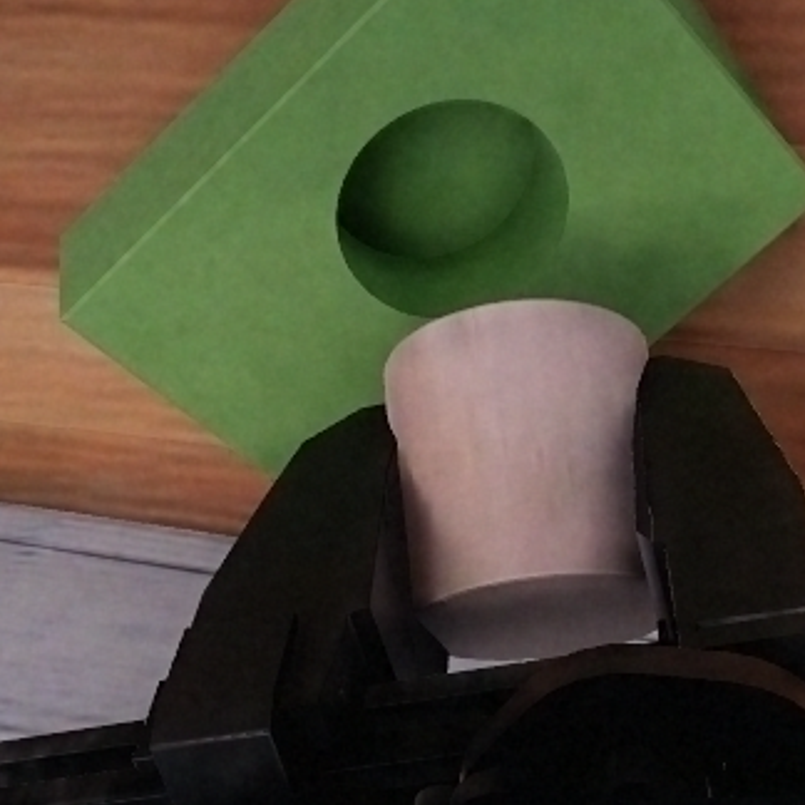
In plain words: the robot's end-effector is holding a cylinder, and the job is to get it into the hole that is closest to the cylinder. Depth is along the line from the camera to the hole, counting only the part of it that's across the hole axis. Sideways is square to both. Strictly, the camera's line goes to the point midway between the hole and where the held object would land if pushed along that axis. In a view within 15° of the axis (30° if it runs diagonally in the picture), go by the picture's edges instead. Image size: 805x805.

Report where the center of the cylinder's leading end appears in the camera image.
(514, 361)

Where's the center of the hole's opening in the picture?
(453, 213)

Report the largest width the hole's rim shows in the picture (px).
238 px

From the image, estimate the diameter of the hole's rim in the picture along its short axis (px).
212 px

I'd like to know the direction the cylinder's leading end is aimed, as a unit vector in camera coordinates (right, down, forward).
[-0.08, -0.92, 0.38]

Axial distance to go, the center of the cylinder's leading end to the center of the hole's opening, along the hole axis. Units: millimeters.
32.1 mm

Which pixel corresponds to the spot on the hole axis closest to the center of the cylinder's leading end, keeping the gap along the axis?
(514, 340)

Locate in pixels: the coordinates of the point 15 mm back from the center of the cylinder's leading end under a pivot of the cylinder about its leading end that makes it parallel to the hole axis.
(550, 436)

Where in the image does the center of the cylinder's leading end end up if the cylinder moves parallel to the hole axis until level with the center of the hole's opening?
(454, 232)

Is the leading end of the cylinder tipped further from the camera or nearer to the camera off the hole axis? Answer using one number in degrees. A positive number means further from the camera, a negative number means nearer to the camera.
-29

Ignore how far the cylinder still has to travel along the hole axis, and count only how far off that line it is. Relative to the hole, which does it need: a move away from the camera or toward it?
toward

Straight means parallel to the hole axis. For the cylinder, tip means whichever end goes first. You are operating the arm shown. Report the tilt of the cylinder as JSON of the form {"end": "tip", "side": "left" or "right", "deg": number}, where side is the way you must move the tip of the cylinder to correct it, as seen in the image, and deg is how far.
{"end": "tip", "side": "left", "deg": 17}
